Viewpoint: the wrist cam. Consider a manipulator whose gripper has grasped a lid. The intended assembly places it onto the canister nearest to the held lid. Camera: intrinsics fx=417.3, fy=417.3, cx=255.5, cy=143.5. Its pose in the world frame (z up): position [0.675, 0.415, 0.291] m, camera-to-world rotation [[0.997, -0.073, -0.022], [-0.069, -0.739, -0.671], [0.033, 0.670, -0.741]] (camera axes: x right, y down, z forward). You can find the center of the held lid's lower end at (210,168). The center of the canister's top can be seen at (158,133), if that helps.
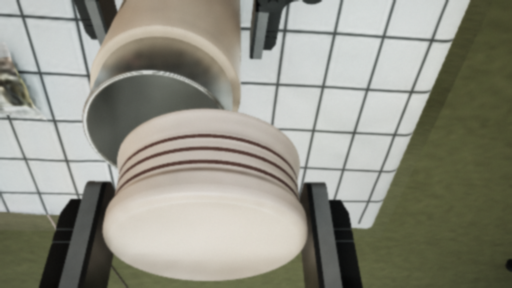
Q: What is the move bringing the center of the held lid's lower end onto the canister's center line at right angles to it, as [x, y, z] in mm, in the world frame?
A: [-20.5, 4.3, 0.0]

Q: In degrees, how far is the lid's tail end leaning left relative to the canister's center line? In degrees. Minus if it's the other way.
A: -2

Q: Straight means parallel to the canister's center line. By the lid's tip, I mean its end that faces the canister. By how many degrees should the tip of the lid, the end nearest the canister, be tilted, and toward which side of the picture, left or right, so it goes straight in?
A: 2° to the right

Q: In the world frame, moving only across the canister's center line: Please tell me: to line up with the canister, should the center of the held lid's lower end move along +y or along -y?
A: +y

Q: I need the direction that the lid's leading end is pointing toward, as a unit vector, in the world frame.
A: [0.01, 0.17, -0.99]

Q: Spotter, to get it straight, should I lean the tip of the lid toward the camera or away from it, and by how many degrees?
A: Away from the camera, 10°

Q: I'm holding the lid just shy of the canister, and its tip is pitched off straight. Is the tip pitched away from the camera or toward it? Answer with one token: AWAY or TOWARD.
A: TOWARD
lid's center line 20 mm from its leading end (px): (208,217)
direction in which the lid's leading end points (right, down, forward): [-0.03, -0.79, 0.61]
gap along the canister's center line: 16.8 mm
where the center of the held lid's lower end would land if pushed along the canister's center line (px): (212,137)
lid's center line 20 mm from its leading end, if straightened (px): (207,211)
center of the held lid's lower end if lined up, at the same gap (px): (151,164)
